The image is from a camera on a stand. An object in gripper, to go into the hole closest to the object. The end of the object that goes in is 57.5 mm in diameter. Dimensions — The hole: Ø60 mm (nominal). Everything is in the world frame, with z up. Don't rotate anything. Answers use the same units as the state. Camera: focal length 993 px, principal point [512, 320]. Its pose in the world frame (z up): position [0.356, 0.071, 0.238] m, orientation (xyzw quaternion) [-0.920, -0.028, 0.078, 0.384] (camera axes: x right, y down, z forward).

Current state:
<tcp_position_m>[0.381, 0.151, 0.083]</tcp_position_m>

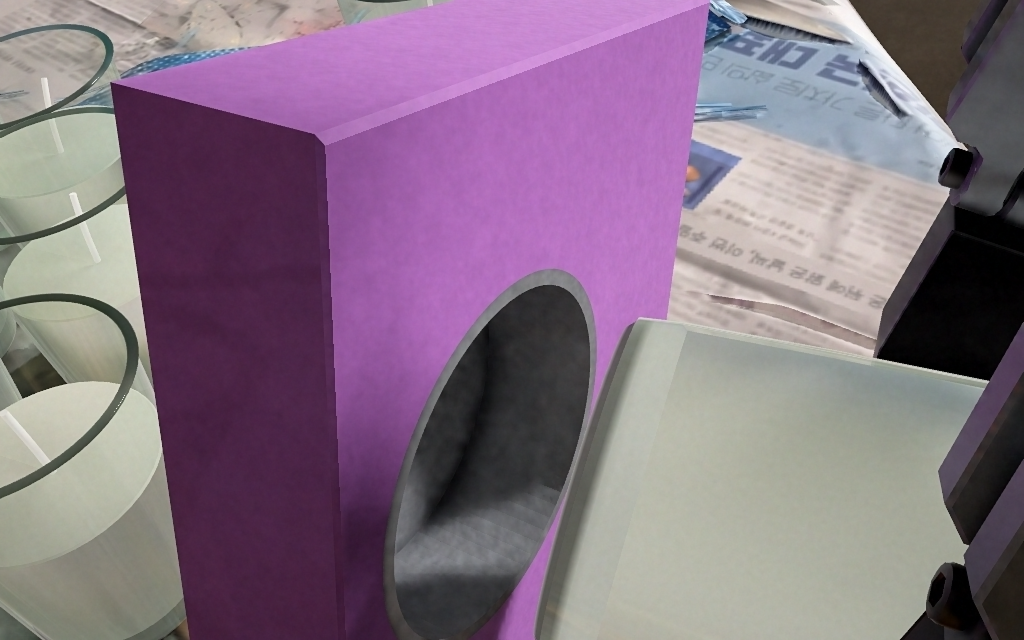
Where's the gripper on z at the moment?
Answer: 0.083 m

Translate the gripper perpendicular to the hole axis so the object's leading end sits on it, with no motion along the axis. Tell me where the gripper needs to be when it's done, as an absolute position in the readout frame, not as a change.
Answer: [0.381, 0.151, 0.079]
